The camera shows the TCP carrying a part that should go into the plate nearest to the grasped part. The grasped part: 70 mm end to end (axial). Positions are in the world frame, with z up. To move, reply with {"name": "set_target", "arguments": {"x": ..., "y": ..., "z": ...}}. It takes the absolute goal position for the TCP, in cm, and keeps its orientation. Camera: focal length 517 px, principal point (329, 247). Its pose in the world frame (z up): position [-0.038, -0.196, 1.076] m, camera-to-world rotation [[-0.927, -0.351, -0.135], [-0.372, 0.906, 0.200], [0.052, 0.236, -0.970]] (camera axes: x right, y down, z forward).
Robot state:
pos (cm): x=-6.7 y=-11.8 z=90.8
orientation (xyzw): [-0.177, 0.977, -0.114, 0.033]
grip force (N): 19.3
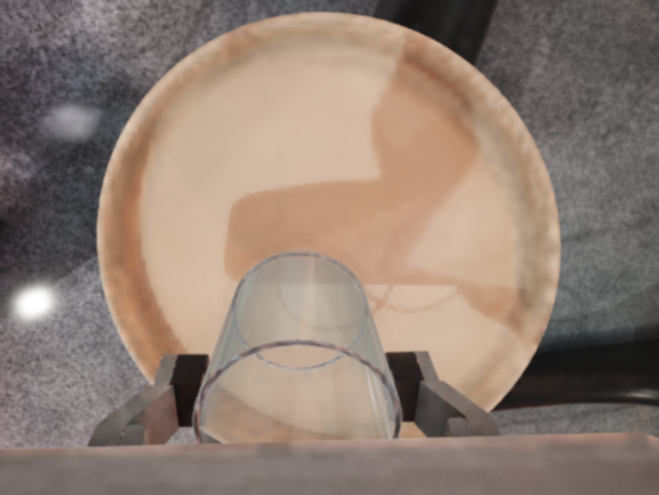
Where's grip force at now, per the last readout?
19.3 N

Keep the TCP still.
{"name": "set_target", "arguments": {"x": -6.7, "y": -11.8, "z": 90.8}}

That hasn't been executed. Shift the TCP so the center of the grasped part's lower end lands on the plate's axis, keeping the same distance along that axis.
{"name": "set_target", "arguments": {"x": -7.4, "y": -13.8, "z": 90.8}}
